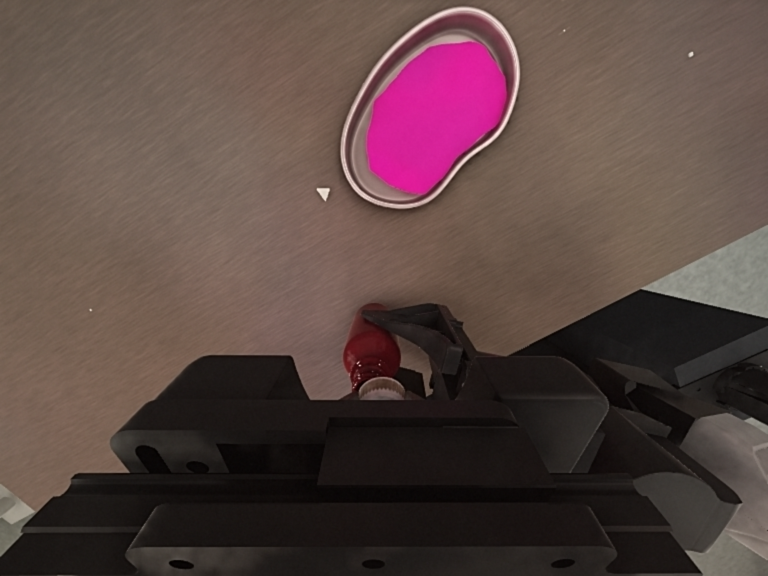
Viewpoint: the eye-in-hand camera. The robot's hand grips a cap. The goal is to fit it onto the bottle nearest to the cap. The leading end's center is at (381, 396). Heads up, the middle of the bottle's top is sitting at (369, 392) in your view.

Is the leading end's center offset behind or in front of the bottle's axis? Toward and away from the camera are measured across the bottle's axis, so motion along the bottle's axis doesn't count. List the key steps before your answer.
Leading end at (381, 396), bottle at (369, 392)
Gap along the axis ≈ 19.5 mm
Pushed straight on, it lands at (381, 378)
Its miss has a component of 14.5 px toward the viewer
Scale that way ≈ 1.22 px/mm
Offset = 14.5 / 1.22 = 11.9 mm
Answer: in front
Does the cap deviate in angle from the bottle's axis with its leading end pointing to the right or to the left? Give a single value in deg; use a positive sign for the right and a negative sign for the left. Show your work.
Leading end at (381, 396)
10 mm back along its center line: (382, 408)
If it were straight, that would be at (382, 407)
The difference has a component of 0.2 px to the right
At about 1.67 px/mm, that's 0.2 / 1.67 = 0.1 mm
Its rear end leans asin(0.1 / 10) = 1° that way, so its leading end points to the left
Answer: -1
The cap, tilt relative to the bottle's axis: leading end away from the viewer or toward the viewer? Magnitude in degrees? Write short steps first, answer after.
If it were straight, the cap would be seen about 37° from end-on
It's seen about 43° from end-on
Its rear end leans 43 - 37 = 6° away from the viewer, so its leading end points toward the viewer
Answer: toward, 6°
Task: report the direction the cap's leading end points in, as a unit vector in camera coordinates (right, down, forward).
[-0.02, -0.32, 0.95]
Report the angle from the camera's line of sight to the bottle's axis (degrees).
37°
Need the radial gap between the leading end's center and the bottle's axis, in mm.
14.4 mm
